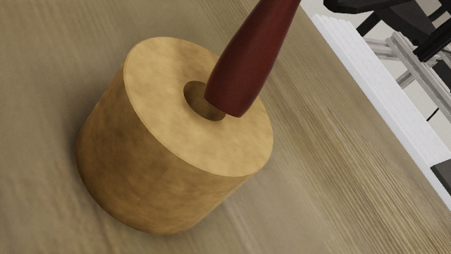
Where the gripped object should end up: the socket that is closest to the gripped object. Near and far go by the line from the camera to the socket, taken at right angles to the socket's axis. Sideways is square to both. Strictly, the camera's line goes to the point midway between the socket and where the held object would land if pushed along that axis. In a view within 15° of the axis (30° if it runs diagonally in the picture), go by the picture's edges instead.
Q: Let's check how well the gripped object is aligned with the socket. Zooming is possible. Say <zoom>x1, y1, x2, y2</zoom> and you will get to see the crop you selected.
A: <zoom>100, 0, 340, 240</zoom>
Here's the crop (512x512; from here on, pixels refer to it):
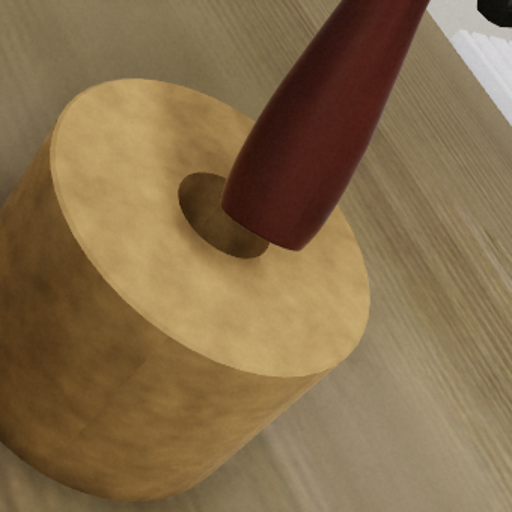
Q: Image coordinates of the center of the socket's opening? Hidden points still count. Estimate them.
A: (225, 214)
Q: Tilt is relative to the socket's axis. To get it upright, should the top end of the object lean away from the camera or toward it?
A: toward
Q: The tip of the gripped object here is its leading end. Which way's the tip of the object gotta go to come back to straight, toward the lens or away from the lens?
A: Away
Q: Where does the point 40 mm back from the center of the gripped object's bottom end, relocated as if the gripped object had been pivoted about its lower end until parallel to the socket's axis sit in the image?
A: (411, 62)
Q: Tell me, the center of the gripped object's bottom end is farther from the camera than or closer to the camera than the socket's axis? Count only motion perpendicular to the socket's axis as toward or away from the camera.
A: Closer
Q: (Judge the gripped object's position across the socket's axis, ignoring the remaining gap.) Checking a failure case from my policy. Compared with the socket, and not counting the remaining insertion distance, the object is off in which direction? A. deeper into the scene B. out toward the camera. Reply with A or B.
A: B
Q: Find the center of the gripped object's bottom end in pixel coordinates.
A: (259, 228)
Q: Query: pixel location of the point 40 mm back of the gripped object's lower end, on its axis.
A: (378, 17)
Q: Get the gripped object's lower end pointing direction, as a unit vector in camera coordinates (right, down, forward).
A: [-0.49, 0.85, 0.21]
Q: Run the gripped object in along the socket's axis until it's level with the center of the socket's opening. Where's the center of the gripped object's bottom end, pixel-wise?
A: (228, 262)
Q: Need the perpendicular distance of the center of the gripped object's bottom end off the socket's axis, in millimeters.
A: 12 mm
